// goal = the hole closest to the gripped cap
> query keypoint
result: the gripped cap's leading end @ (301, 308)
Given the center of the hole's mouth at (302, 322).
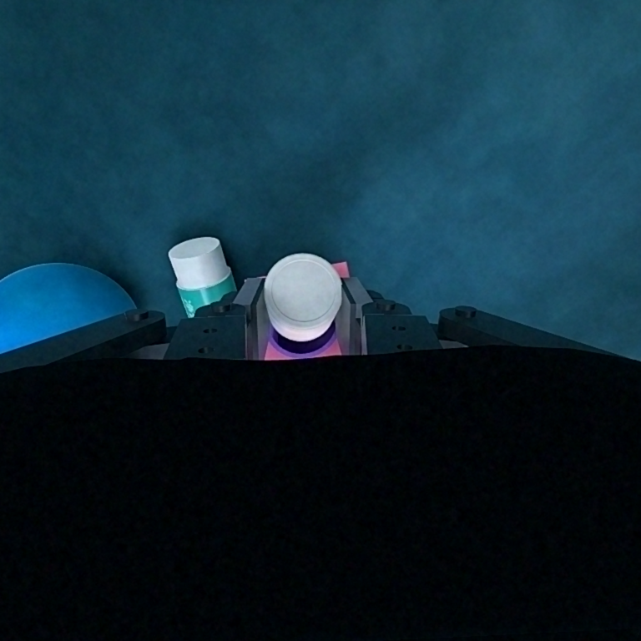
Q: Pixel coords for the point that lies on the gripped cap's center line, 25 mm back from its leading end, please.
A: (303, 291)
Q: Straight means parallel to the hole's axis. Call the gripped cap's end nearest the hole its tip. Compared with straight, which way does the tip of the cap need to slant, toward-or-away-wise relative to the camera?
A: Toward the camera
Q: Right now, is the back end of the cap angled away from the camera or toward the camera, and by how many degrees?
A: Toward the camera, 17 degrees
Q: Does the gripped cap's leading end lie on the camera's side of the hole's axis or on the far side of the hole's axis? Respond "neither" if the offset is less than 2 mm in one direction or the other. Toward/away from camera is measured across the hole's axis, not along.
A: Far side
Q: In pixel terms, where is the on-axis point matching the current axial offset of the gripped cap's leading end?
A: (301, 317)
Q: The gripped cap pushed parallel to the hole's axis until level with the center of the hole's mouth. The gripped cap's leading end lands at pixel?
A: (303, 313)
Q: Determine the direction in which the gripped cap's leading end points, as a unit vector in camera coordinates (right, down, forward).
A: [-0.07, 0.19, 0.98]
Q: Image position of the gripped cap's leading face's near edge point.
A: (311, 340)
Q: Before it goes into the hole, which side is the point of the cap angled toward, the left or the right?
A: It's angled toward the left.
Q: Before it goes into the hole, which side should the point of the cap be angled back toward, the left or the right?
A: It should be angled back toward the right.
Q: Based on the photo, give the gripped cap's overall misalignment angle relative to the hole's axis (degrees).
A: 18 deg
